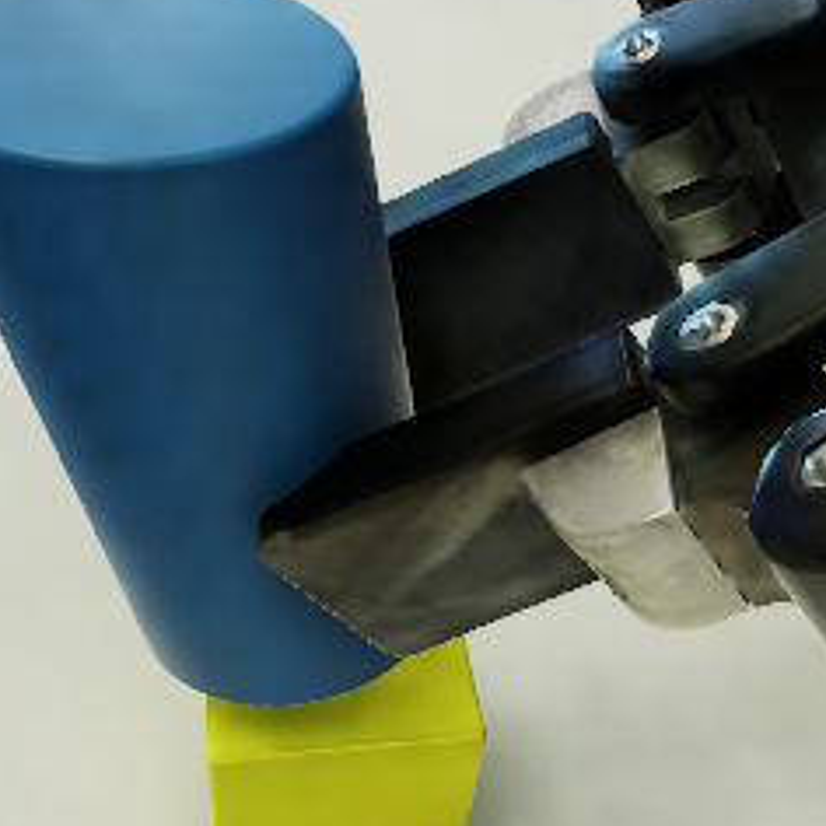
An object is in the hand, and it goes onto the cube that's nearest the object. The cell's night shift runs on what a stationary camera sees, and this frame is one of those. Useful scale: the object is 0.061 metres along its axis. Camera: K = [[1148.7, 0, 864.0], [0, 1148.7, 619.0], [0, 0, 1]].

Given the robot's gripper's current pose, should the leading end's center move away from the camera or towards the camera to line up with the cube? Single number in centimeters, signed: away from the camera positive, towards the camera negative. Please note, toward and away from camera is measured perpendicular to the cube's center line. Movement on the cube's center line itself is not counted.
-0.19
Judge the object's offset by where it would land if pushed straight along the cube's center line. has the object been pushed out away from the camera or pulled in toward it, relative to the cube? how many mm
pushed out away from the camera, 1.9 mm
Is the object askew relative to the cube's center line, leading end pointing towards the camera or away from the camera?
away
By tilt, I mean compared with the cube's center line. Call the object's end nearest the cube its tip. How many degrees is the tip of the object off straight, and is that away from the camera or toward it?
2°, away from the camera
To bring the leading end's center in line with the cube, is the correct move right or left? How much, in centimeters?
right, 0.47 cm
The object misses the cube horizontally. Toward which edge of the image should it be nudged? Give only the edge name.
right
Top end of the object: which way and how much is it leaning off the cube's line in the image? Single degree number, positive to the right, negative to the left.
-10°
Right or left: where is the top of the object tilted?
left
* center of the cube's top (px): [341, 648]
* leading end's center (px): [297, 599]
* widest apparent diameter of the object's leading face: 300 px
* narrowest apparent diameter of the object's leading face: 202 px
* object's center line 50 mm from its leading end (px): [176, 183]
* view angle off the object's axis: 42°
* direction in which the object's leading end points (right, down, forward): [-0.18, 0.64, 0.75]
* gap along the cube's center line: 0.61 cm
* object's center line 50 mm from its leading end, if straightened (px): [300, 185]
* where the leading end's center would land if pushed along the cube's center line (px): [296, 635]
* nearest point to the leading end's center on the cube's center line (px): [343, 613]
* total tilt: 10°
